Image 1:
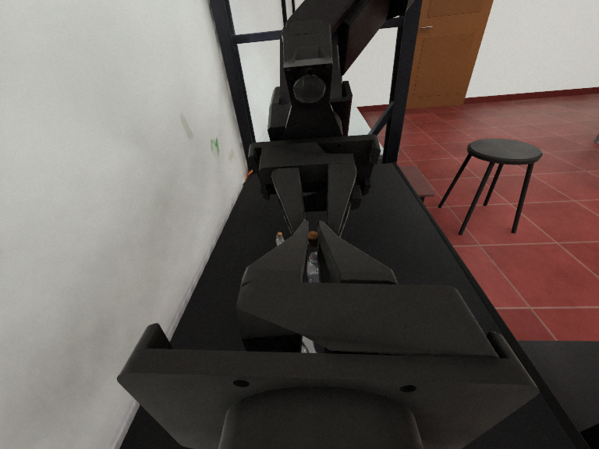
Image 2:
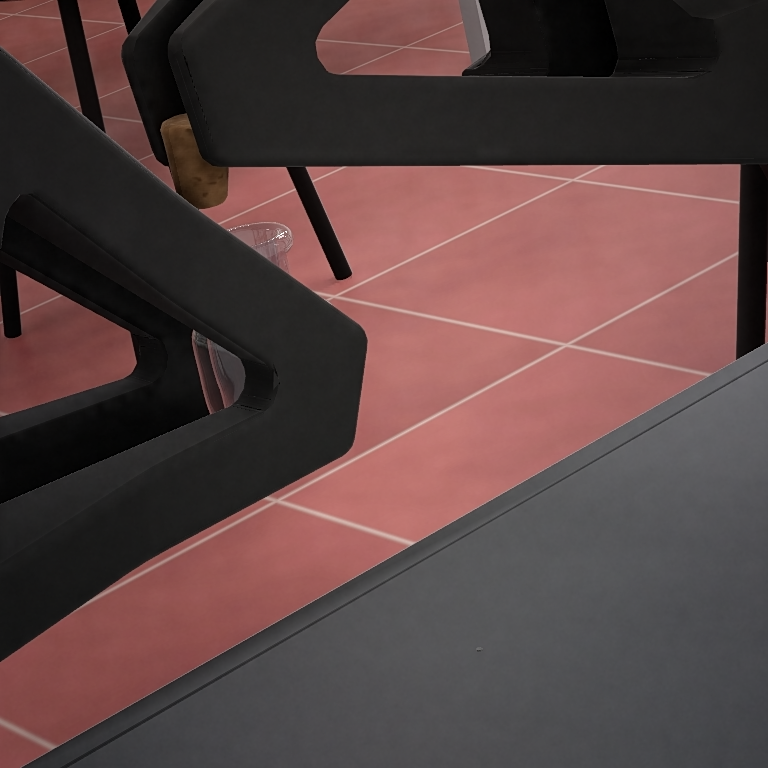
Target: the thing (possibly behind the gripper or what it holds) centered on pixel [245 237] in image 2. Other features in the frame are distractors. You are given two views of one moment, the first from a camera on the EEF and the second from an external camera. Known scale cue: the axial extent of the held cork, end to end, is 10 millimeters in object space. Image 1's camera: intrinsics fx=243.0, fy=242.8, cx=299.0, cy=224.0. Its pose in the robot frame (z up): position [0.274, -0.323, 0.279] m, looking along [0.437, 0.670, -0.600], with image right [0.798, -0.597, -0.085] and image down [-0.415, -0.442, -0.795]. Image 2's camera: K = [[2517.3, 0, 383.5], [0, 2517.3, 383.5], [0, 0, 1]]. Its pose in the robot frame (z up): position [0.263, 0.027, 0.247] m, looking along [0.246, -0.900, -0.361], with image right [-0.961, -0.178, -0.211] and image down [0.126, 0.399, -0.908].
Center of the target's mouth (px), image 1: (316,256)
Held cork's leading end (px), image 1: (314,244)
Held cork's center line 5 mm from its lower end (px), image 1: (313,239)
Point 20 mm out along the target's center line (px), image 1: (315,233)
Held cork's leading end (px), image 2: (202,205)
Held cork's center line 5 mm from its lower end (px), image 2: (199,160)
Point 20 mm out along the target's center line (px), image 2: (203,66)
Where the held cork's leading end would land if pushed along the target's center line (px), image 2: (215,255)
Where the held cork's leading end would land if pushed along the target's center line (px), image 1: (314,251)
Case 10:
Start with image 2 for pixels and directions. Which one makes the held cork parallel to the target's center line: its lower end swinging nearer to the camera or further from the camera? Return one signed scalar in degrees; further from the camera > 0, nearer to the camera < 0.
0
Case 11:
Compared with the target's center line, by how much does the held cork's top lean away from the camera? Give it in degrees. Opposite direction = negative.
0
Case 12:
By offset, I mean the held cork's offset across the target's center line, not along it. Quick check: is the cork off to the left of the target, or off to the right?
It's off to the left.
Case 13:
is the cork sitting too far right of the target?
no
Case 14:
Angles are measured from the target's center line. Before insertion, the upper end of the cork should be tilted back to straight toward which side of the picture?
Left
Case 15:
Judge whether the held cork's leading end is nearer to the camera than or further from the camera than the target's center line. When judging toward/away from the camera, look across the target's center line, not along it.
Nearer
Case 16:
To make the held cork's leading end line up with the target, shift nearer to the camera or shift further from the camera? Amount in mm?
Further, 3.9 mm
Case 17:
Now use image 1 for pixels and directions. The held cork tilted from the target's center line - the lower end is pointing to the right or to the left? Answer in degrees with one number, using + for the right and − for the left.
5
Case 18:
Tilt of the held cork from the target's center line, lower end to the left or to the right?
Right
